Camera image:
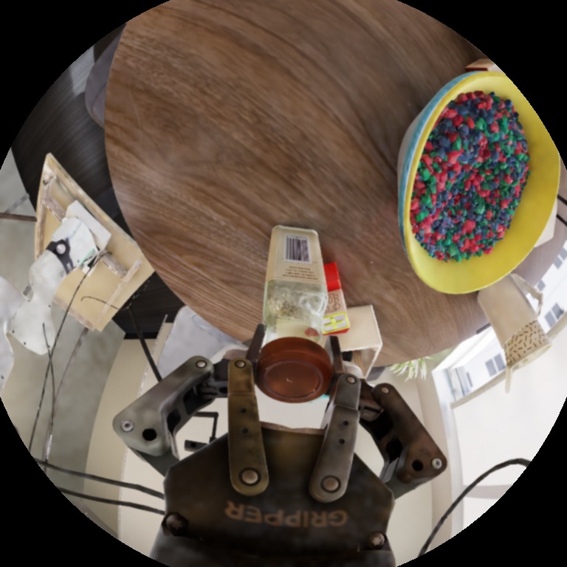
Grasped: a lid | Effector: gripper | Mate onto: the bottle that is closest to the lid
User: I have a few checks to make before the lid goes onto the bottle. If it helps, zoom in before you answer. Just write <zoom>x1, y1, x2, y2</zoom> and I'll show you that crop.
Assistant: <zoom>250, 320, 370, 440</zoom>
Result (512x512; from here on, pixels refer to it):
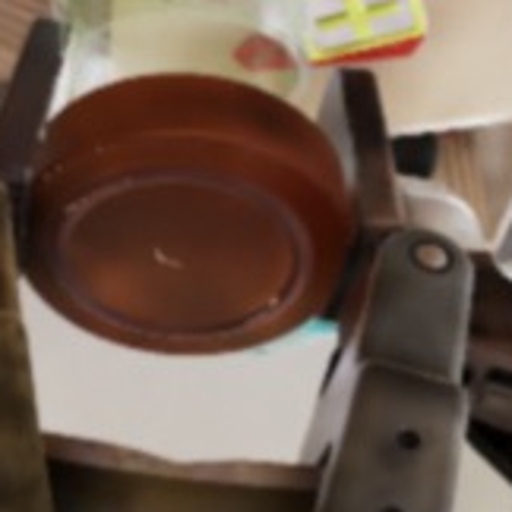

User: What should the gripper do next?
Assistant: Swing the lid's tail end 3 degrees to the right and 24 degrees further from the camera, pivoting on its leading end. Then slide it straight on.

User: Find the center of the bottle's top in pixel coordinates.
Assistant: [183, 80]

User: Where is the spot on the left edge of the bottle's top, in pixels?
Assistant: [55, 79]

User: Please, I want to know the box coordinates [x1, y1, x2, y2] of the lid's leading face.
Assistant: [25, 72, 345, 298]

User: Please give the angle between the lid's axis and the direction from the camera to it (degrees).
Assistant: 44 degrees

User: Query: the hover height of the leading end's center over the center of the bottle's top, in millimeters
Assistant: 19.2 mm

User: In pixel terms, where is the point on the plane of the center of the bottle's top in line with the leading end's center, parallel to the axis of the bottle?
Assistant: [185, 82]
